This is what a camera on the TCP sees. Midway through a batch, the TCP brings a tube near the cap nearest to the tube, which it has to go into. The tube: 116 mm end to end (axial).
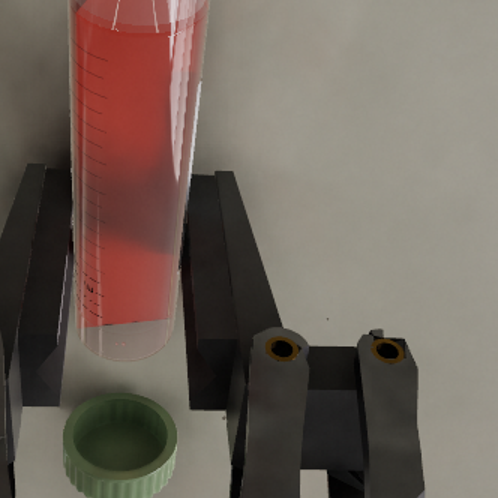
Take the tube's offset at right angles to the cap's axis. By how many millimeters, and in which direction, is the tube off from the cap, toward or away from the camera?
4 mm away from the camera
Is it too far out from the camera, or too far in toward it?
Too far out from the camera, 4 mm.
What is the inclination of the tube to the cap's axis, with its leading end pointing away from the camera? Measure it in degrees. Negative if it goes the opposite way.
+13
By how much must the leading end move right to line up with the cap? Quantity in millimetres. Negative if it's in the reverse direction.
0
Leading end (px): (124, 321)
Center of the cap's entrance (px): (120, 433)
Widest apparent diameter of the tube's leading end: 99 px
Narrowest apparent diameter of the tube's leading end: 79 px
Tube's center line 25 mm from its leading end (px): (127, 260)
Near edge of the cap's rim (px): (118, 472)
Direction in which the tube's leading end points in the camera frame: [-0.07, 0.73, 0.67]
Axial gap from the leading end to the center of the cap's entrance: 40 mm
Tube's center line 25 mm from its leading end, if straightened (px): (128, 246)
